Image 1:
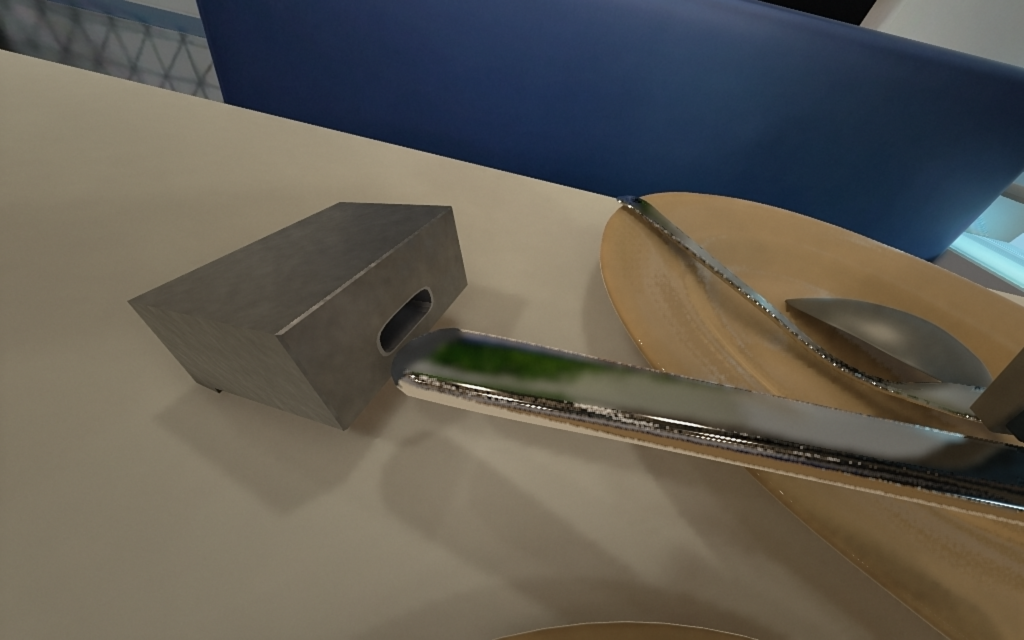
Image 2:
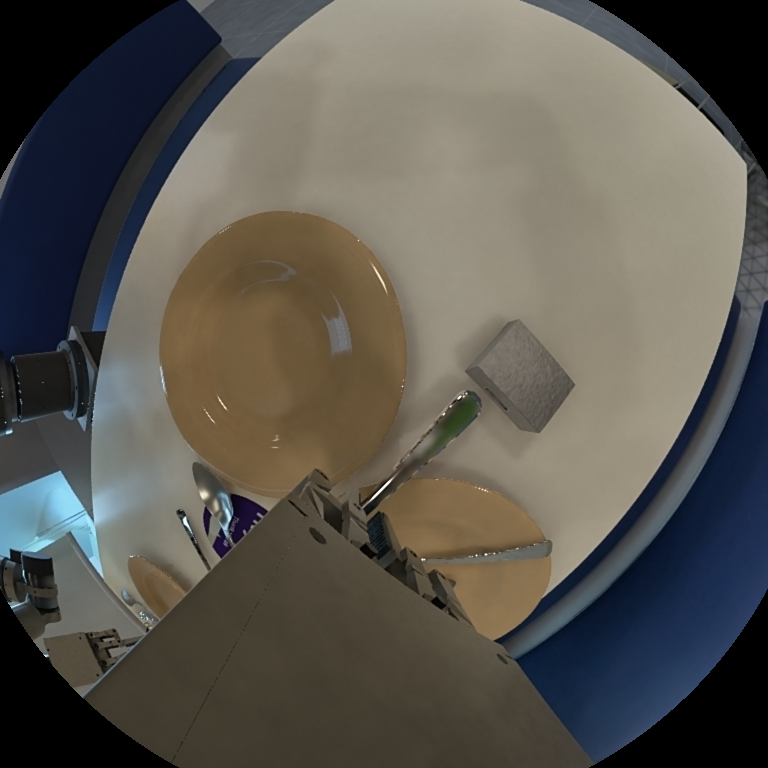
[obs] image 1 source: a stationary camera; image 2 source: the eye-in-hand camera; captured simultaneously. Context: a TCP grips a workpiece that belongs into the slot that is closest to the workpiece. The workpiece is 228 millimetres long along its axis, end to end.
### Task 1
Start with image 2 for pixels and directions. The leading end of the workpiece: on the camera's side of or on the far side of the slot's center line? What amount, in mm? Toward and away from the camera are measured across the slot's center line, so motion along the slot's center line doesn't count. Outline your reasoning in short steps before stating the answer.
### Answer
Image 2: leading end at (477, 395), slot at (496, 399)
Image 1: leading end at (405, 351), slot at (408, 317)
Let g be the gap along the axis, d the offset away from image 2's camera, and s the offset to the right in image 2
s ≈ -11.1 mm
In image 2 it looks 6.4 mm out along the axis: 0.96 g + 0.28 d + 0.01 s = 6.4
In image 1 it looks 7.0 mm across the axis (down is positive): 0.53 d - 0.85 s = 7.0
Solving: g = 8.1 mm, d = -4.6 mm
Final answer: 4.6 mm to the camera's side
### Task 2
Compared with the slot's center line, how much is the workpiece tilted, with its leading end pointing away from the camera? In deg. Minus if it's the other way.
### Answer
1
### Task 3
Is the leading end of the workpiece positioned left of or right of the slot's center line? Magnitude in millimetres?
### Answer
11.1 mm left
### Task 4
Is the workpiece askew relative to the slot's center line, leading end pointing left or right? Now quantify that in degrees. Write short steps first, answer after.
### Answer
Leading end at (477, 395)
50 mm back along its center line: (420, 454)
If it were straight, that would be at (421, 454)
The difference has a component of 0.8 px left
At about 1.65 px/mm, that's 0.8 / 1.65 = 0.5 mm
Its tail end leans asin(0.5 / 50) = 1° that way, so its leading end points right
Final answer: 1° right
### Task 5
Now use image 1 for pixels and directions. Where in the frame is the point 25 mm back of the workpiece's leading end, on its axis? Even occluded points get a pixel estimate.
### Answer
(518, 376)
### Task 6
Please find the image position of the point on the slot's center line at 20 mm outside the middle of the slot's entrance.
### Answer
(481, 330)
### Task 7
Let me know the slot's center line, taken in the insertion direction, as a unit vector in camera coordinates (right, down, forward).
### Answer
[-0.94, -0.14, 0.32]
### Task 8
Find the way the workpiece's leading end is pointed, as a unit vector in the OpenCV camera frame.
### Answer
[-0.93, -0.15, 0.33]
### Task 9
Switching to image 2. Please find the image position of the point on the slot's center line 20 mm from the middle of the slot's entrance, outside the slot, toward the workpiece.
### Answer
(476, 422)
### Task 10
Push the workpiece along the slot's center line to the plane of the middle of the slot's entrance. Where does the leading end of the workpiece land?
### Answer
(485, 386)
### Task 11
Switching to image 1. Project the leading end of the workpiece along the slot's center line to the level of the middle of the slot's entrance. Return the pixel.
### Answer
(374, 345)
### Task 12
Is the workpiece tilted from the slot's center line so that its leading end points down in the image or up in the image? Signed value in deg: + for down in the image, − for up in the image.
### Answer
0
